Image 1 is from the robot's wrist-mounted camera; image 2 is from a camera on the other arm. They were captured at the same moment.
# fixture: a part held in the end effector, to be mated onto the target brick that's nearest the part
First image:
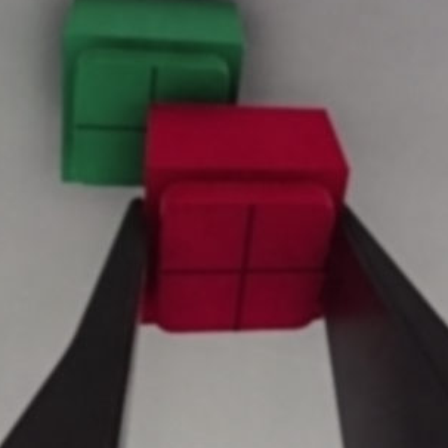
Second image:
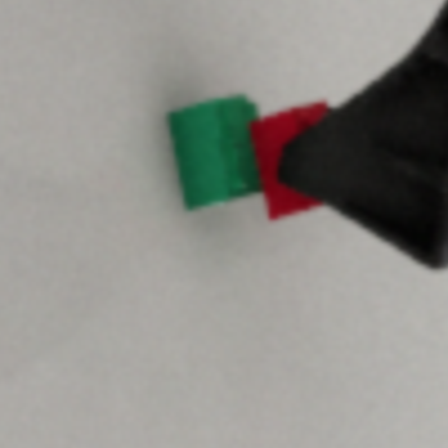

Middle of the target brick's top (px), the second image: (249, 142)

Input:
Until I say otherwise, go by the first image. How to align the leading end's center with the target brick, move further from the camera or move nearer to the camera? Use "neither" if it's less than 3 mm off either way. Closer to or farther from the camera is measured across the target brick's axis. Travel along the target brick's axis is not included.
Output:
Nearer

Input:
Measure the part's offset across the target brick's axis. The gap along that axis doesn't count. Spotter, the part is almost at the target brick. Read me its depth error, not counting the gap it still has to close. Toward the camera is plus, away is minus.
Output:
-11.2 mm
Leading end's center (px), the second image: (277, 166)
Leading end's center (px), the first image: (232, 179)
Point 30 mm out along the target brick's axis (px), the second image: (319, 122)
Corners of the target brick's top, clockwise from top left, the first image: (73, 59), (232, 67), (216, 191), (71, 188)

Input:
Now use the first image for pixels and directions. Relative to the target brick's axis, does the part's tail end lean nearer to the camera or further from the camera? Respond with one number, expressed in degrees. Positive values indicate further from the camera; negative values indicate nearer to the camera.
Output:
-1

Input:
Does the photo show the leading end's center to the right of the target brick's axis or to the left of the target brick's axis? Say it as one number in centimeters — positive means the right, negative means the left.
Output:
1.45

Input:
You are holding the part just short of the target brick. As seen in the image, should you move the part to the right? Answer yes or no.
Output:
No
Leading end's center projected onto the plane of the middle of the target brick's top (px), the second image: (273, 167)
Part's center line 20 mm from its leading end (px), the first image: (241, 253)
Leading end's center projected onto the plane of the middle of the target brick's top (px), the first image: (231, 174)
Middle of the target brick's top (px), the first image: (149, 129)
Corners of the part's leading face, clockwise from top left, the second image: (247, 122), (284, 114), (304, 210), (269, 221)

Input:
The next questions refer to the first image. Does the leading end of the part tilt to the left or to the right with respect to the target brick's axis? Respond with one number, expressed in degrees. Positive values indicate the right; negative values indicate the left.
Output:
0
